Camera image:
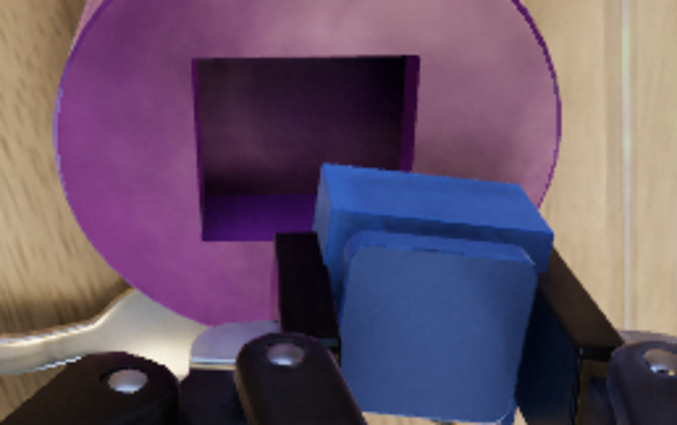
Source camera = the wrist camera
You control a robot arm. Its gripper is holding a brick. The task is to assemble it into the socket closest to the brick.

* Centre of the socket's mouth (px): (304, 153)
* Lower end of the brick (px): (405, 264)
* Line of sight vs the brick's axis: 27°
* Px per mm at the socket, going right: 6.0
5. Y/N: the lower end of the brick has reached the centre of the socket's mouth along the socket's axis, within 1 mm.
No
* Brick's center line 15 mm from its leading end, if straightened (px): (418, 326)
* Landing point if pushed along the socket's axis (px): (397, 224)
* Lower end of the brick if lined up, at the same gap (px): (307, 191)
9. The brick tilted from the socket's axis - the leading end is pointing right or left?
Left
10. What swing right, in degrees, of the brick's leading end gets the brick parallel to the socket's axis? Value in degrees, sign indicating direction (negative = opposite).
3
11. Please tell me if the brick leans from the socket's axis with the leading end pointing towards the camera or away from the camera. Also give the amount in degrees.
12° away
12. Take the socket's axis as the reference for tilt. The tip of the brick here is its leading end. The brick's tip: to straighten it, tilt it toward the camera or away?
Toward, by 12°.
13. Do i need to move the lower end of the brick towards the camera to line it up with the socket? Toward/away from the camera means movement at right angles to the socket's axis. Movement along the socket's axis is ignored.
Yes
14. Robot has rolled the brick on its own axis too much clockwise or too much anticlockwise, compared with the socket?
clockwise
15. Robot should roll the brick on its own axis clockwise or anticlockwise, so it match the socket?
anticlockwise
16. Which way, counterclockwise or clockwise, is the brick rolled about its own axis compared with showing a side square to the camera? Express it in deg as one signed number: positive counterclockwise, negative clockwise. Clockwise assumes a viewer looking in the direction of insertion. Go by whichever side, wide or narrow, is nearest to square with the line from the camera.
-27
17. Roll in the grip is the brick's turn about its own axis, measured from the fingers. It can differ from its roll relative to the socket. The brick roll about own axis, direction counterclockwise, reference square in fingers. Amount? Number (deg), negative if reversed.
-5
